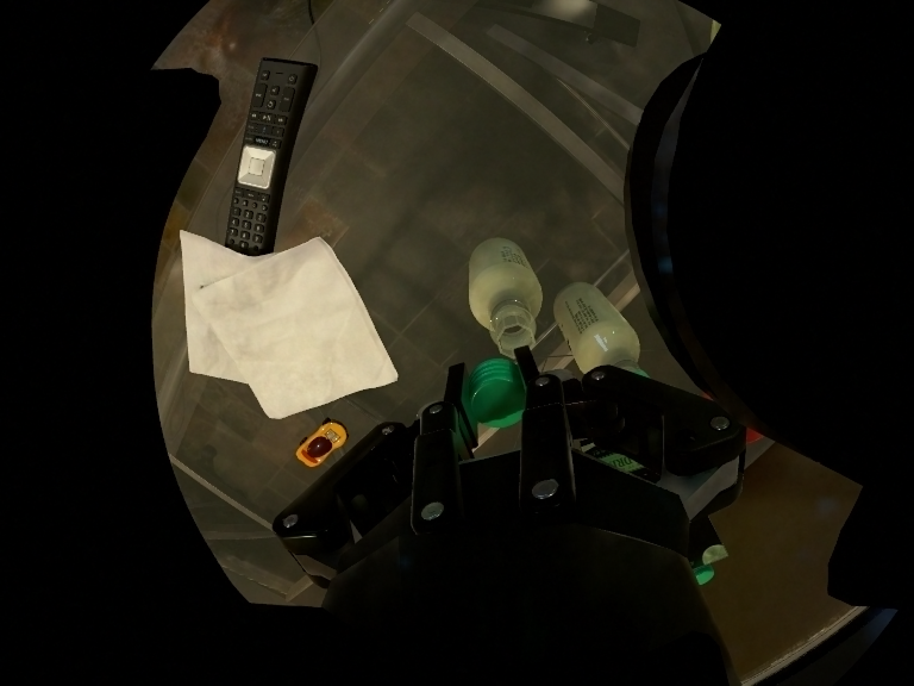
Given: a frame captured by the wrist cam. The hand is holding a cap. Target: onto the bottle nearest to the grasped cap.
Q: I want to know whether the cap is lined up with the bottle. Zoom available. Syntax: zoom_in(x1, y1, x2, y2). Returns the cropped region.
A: zoom_in(440, 280, 580, 420)
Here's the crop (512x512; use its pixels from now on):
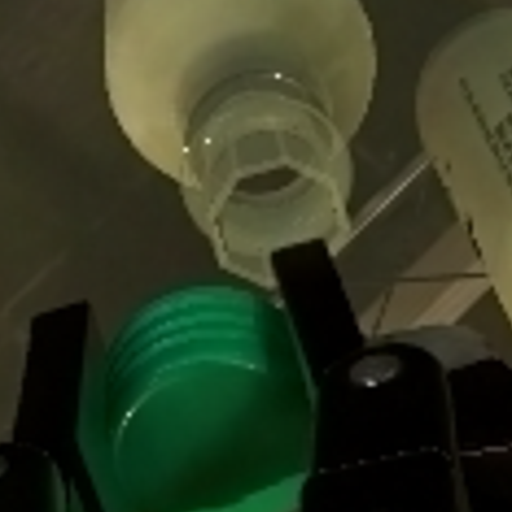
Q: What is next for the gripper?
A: Move the cap 12.0 mm right and 4.6 mm towards the camera. Then guide it straight on.
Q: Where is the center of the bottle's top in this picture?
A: (278, 223)
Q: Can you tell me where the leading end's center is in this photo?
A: (208, 375)
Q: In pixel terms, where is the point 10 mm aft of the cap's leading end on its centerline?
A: (213, 419)
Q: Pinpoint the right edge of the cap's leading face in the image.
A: (312, 358)
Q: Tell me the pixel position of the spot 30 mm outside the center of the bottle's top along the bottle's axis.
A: (301, 327)
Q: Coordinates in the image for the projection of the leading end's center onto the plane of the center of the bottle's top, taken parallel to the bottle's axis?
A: (197, 267)
